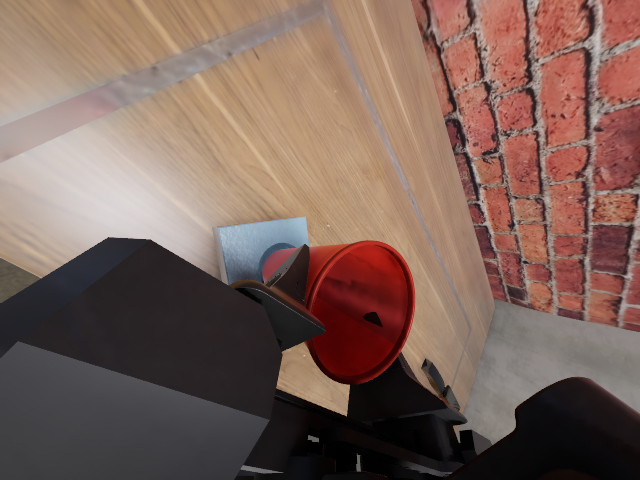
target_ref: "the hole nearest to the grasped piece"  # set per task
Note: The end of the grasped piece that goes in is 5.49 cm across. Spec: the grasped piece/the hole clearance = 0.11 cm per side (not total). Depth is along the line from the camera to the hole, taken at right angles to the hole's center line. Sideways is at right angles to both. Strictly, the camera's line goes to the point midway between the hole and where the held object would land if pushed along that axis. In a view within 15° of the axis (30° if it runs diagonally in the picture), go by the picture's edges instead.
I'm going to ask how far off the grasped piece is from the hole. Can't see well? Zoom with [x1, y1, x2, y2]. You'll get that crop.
[190, 150, 430, 390]
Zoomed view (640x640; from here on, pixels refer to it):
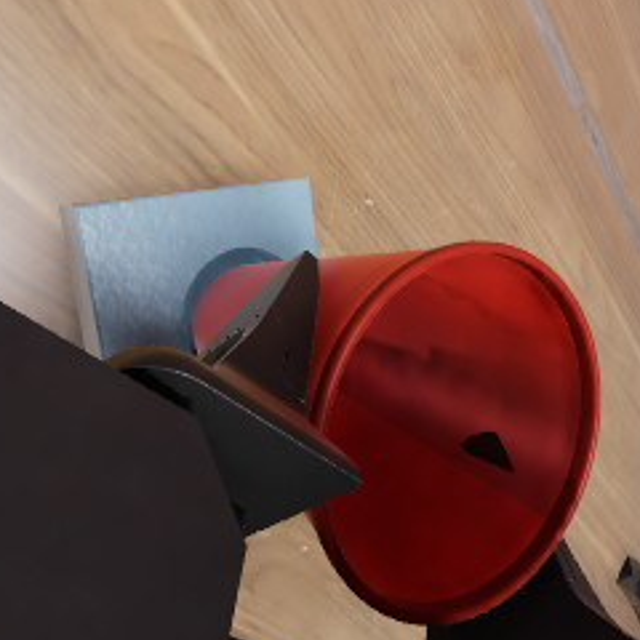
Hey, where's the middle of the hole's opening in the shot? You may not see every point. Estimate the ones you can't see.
(246, 311)
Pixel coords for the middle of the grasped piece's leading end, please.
(253, 323)
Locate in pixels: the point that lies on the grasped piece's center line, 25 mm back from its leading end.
(274, 333)
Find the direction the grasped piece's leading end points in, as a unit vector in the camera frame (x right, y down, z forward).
[-0.49, -0.01, 0.87]
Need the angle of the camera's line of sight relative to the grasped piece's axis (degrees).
21
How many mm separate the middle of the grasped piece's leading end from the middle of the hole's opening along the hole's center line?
Hard to tell from this far: probably 6 to 31 mm. A closer look would settle it.
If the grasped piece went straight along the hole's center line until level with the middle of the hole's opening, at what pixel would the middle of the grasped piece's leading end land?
(243, 319)
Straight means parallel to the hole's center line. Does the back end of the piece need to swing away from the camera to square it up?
Yes
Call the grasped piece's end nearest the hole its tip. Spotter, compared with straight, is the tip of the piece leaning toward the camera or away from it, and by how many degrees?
Away from the camera, 7°
